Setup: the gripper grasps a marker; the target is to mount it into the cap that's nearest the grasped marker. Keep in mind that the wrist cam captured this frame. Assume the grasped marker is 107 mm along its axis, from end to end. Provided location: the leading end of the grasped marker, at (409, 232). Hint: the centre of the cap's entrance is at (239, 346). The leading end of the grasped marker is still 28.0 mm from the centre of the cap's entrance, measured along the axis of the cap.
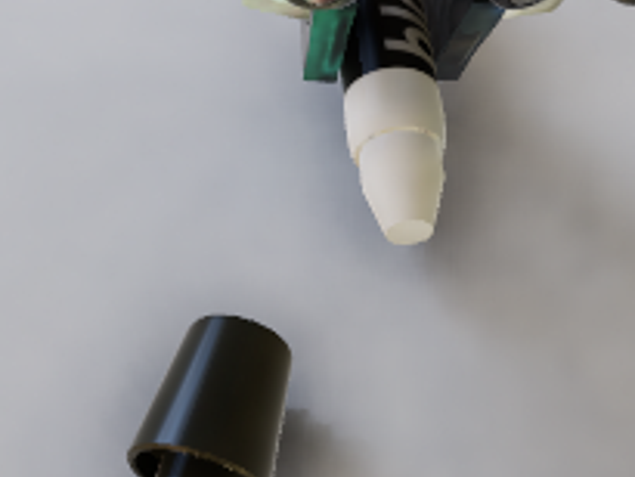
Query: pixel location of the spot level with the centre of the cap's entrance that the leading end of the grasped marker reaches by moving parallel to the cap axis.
(383, 376)
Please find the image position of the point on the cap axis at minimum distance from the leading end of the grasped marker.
(283, 208)
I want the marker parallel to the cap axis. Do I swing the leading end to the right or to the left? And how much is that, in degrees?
15 degrees left
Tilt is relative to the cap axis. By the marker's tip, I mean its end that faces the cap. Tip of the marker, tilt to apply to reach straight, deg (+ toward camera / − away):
9°
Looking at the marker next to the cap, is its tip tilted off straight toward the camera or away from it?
Its tip is tilted off away from the camera.
